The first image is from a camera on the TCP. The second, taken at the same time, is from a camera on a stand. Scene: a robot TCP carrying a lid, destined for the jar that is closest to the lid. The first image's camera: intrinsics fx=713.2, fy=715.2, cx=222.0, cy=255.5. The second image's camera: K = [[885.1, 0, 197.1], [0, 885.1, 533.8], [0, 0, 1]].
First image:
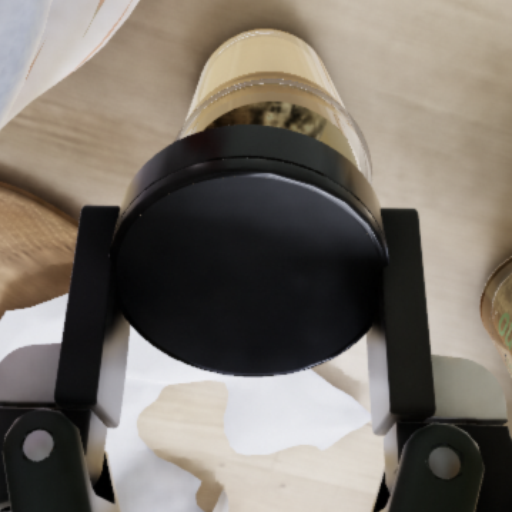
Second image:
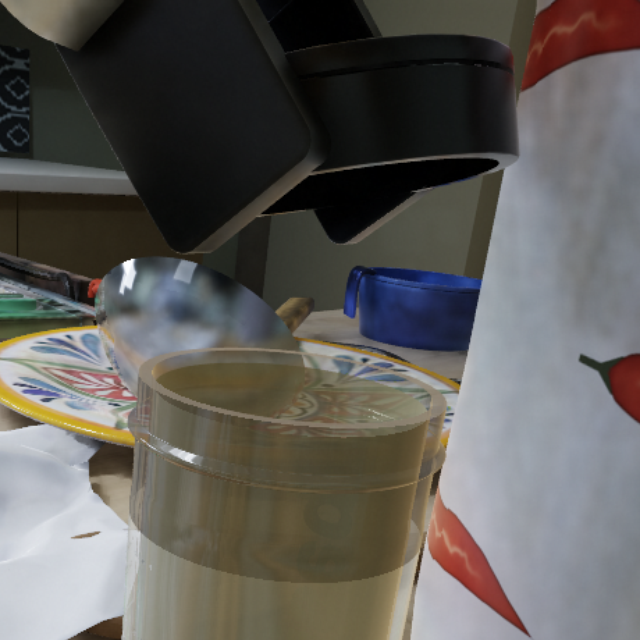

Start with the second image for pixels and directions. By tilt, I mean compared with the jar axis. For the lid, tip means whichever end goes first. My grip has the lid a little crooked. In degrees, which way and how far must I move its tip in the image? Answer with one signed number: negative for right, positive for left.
13°

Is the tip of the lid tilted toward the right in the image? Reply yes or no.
yes

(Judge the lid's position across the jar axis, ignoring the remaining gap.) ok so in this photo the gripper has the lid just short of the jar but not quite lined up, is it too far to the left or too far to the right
too far to the right

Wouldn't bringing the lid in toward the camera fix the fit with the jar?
Yes

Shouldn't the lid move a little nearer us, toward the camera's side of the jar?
Yes

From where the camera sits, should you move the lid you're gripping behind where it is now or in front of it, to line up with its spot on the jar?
In front

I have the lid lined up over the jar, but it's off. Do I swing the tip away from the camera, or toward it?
Away from the camera.
